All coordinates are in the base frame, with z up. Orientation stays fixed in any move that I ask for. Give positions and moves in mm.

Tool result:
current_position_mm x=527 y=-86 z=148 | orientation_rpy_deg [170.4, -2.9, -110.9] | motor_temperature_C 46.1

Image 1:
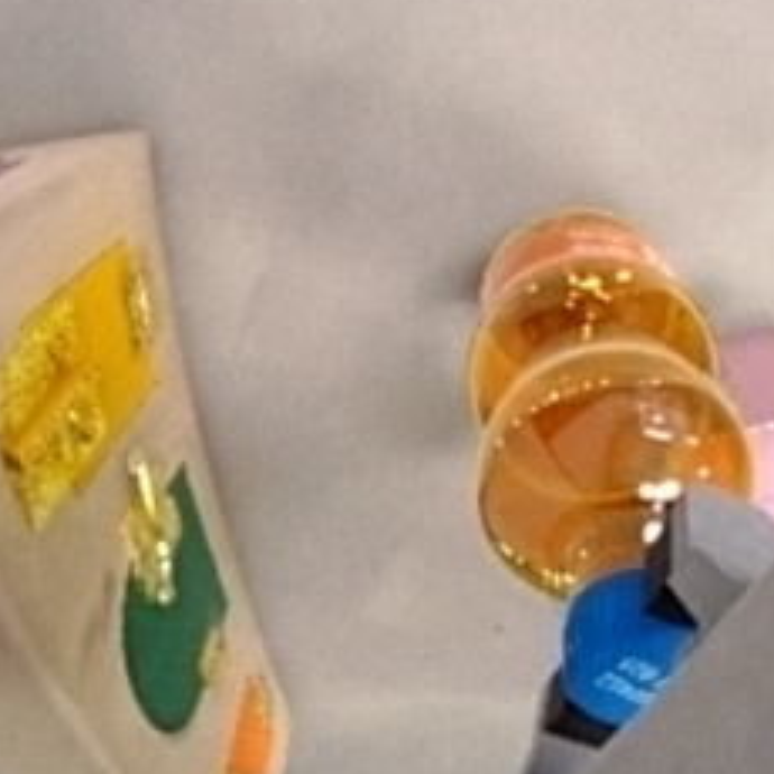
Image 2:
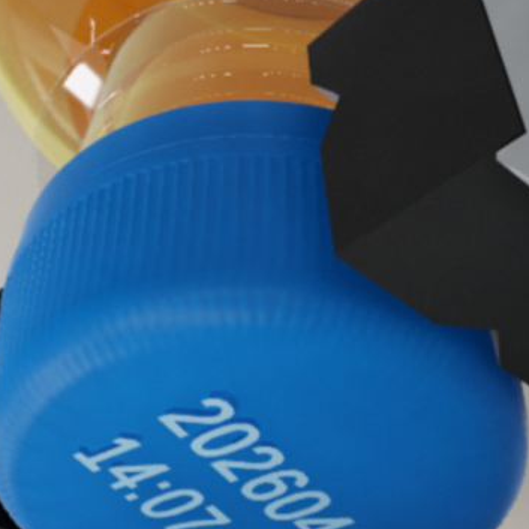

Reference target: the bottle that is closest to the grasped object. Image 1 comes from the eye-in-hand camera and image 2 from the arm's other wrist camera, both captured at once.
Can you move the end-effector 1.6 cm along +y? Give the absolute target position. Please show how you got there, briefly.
Now at x=527 y=-86 z=148
Move by x=0 y=16 z=0
x: 527 + 0 = 527
y: -86 + 16 = -70
z: 148 + 0 = 148
Final answer: x=527 y=-70 z=148
